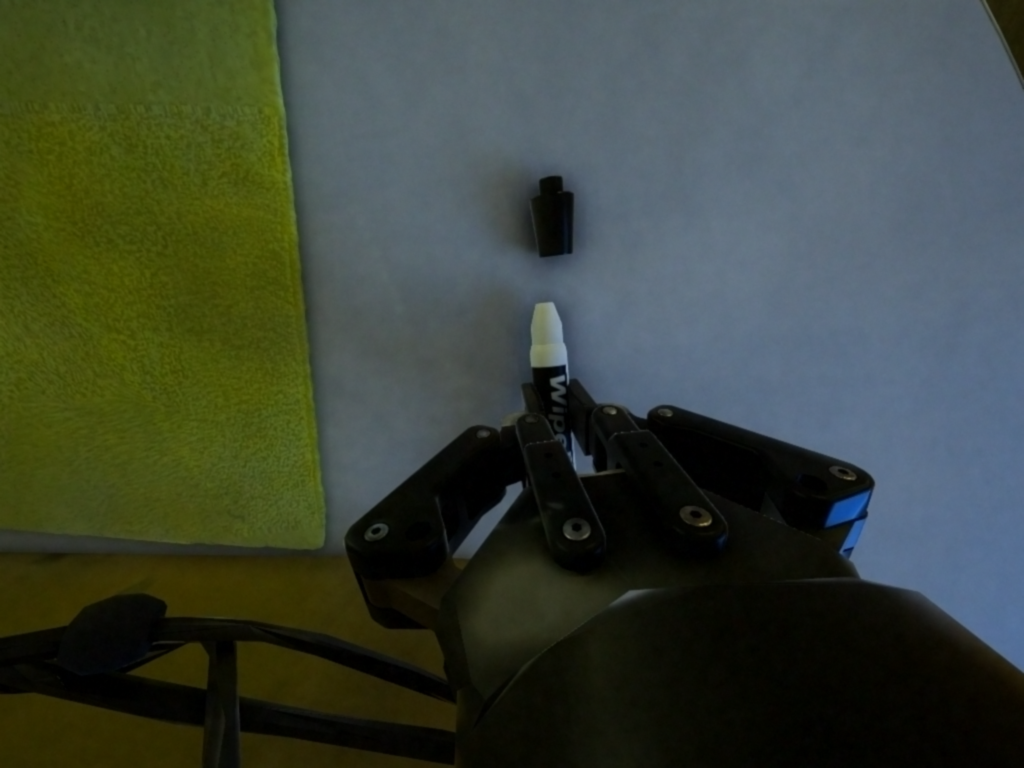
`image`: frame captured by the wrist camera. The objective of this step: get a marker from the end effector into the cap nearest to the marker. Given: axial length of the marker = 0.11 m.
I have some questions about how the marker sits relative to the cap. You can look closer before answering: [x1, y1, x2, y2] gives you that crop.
[450, 200, 670, 420]
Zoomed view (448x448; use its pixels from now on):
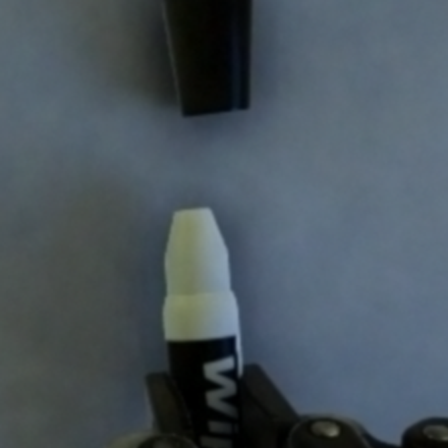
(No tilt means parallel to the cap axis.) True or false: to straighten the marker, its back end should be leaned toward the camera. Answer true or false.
false
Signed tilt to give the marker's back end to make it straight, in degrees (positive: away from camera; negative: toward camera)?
+12°
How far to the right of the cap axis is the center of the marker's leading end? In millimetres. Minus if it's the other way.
-6.8
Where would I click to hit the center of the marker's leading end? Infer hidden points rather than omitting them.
(192, 210)
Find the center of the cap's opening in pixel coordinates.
(215, 111)
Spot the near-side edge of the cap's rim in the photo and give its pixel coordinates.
(216, 111)
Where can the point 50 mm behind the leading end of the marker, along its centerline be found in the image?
(208, 425)
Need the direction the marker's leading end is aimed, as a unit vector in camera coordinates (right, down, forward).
[-0.09, -0.99, -0.14]
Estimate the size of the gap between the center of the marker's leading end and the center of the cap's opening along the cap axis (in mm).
20.3 mm
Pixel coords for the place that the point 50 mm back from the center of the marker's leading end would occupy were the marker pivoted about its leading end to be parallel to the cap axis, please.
(209, 412)
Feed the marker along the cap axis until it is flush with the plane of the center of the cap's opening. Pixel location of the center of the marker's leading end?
(184, 115)
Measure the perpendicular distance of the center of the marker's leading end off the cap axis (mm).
7.8 mm
